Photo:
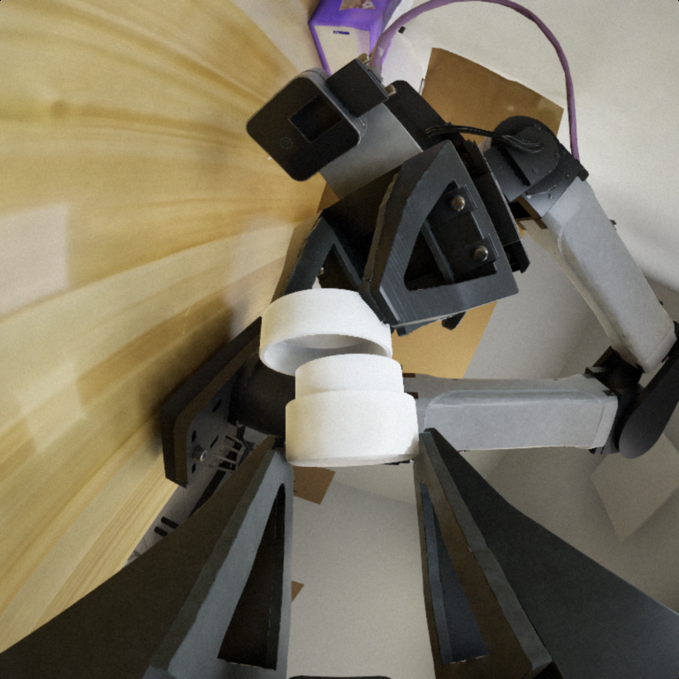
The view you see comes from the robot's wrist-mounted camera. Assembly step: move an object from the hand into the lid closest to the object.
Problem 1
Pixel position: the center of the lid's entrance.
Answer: (325, 359)
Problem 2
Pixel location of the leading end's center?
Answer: (348, 373)
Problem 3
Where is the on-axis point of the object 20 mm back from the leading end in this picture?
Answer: (352, 447)
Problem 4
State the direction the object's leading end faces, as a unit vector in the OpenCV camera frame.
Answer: [-0.05, -0.91, 0.41]
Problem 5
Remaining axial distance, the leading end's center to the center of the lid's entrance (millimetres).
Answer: 1.5 mm
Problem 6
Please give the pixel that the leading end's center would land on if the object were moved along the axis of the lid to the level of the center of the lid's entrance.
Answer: (348, 368)
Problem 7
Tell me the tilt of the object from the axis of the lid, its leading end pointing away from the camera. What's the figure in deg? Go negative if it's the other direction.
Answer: +0.7
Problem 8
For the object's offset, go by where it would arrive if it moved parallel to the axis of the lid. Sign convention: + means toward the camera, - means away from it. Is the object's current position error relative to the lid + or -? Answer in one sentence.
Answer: The error is -.
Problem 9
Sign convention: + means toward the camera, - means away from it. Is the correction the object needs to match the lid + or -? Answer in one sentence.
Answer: The correction is +.
